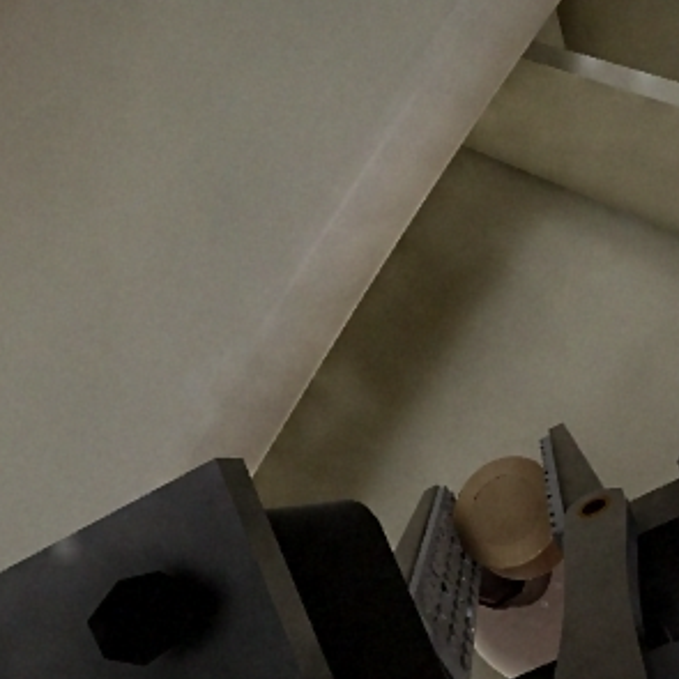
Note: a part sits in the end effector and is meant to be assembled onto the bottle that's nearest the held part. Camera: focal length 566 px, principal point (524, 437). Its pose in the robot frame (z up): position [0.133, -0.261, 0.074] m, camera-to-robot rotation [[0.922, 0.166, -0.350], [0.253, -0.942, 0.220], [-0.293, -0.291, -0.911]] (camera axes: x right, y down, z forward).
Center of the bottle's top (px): (490, 565)
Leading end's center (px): (524, 525)
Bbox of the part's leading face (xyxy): [475, 475, 577, 580]
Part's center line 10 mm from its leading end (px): (511, 514)
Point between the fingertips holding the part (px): (511, 496)
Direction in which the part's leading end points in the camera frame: [0.33, 0.41, 0.85]
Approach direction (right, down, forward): [0.29, 0.29, 0.91]
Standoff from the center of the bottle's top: 7.7 mm
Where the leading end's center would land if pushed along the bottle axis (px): (532, 529)

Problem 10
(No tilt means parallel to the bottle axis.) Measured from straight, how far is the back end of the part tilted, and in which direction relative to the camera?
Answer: 5°, away from the camera

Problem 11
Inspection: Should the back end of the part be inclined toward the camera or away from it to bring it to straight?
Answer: The back end should be inclined 5° toward the camera.

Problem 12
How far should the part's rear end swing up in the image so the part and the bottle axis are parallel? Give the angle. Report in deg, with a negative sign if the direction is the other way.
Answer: -7

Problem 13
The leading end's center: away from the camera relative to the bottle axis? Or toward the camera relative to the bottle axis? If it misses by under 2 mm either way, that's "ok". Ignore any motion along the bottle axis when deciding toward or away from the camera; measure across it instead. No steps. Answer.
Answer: Toward

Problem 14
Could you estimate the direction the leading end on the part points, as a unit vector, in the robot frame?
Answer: [0.08, -0.12, -0.99]

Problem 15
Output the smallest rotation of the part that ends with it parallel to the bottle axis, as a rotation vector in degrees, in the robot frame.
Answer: [7, 4, 0]

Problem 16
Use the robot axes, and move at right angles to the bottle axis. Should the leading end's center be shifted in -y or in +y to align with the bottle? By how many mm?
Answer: -y, 12.4 mm

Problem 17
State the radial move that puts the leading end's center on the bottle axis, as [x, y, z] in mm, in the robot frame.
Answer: [-9.7, -12.4, 0.0]

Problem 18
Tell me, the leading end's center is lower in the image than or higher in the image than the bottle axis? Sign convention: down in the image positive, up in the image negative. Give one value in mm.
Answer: -13.2

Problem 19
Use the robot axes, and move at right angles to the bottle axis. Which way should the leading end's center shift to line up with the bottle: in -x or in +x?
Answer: -x
